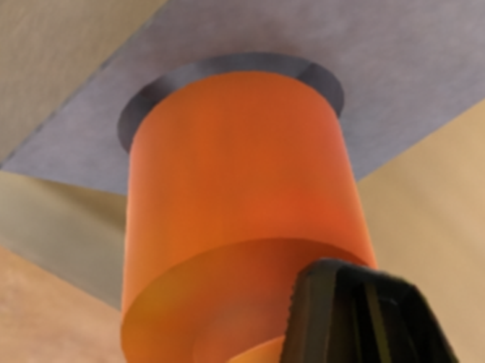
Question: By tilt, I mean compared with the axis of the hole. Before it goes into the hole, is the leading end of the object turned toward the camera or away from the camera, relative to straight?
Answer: away
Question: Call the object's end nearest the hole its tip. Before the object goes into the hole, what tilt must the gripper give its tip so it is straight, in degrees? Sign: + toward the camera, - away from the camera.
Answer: +16°
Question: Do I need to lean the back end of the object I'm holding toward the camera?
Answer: No.
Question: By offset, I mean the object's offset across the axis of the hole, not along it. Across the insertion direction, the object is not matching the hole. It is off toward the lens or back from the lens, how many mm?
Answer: Toward the lens, 2.1 mm.
